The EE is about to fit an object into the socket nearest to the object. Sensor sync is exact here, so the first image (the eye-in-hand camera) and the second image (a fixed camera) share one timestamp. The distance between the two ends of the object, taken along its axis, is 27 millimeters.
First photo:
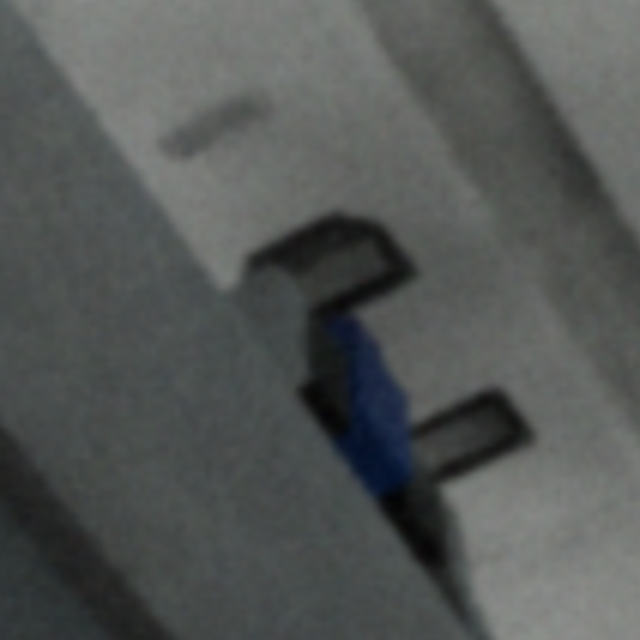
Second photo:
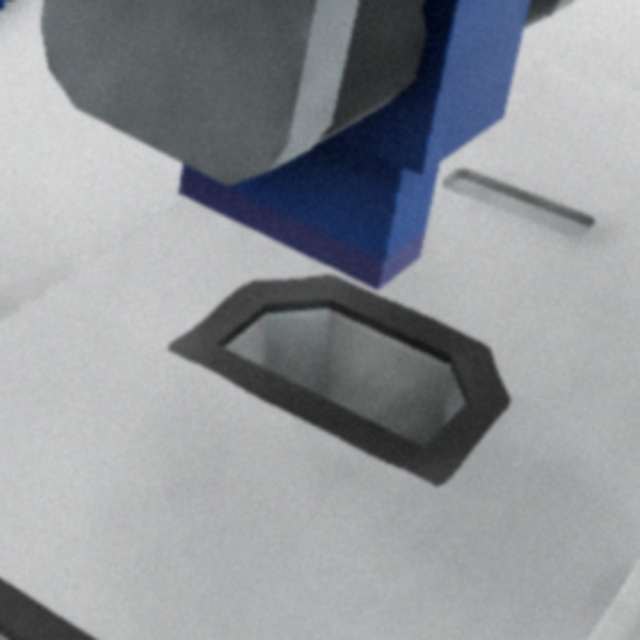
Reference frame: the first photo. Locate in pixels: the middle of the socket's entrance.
(319, 274)

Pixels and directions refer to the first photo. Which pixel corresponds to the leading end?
(313, 358)

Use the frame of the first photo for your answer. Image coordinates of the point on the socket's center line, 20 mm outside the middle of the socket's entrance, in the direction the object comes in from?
(316, 366)

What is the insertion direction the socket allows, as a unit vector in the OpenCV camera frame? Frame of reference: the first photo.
[0.00, -0.42, 0.91]

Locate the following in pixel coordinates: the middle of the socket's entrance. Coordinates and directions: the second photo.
(353, 359)

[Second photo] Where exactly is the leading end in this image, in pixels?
(305, 219)

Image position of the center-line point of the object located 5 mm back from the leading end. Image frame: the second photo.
(316, 157)

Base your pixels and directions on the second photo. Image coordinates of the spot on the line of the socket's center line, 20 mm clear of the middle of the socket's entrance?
(368, 128)

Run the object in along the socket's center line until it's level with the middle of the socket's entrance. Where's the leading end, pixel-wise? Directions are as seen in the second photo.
(298, 367)

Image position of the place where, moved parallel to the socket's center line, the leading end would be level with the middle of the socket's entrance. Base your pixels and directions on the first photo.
(315, 299)

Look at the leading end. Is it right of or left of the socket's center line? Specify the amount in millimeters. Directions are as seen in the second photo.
4.1 mm left

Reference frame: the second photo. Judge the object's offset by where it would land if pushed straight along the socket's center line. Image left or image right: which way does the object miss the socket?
Image left

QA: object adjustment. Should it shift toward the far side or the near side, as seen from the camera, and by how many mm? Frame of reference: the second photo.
Far side, 1.3 mm

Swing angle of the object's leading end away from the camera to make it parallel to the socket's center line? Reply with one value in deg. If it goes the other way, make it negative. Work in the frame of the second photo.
3.6

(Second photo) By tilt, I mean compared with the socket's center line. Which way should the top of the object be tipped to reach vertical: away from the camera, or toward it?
toward

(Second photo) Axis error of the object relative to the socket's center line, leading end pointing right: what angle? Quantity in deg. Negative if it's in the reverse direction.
-6.4
